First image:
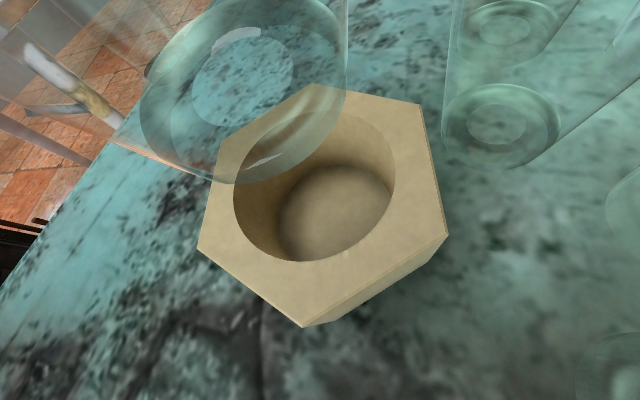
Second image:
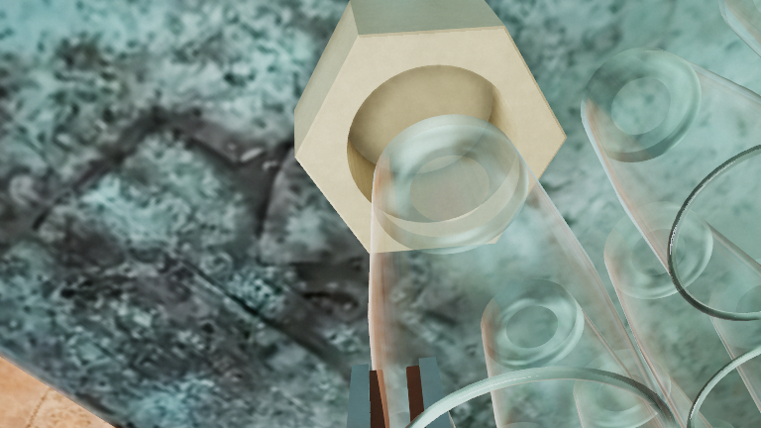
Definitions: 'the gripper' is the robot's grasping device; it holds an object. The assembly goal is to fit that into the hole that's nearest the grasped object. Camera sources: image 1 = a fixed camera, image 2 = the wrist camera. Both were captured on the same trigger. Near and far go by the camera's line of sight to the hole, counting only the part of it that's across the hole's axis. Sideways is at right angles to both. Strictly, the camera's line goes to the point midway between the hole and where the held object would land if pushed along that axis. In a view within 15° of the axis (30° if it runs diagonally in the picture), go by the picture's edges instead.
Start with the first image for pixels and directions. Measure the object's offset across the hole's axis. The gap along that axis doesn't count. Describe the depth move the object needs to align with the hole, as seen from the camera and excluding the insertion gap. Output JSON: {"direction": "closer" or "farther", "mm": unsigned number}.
{"direction": "closer", "mm": 4.8}
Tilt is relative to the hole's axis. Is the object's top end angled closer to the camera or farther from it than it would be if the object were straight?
It's angled closer to the camera.
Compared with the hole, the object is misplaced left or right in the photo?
Left
